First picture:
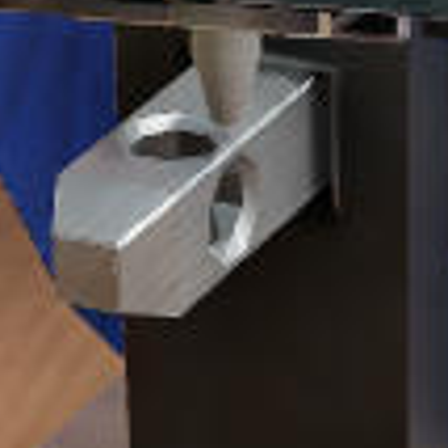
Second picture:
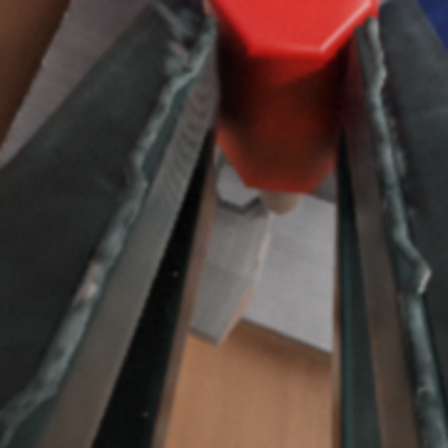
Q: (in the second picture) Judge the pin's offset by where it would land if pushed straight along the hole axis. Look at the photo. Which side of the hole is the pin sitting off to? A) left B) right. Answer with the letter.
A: B
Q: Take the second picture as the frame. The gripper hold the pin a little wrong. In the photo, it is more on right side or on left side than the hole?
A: Right side
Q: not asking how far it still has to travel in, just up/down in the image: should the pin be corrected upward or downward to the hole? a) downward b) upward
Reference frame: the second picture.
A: b
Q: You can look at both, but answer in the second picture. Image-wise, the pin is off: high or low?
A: Low
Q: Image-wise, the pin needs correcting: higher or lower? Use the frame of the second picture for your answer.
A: Higher
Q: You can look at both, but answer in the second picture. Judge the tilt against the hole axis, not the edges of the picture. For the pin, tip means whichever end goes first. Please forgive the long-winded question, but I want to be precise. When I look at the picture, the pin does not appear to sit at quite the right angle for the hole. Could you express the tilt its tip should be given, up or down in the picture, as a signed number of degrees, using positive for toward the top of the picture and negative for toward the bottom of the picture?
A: +5.5°
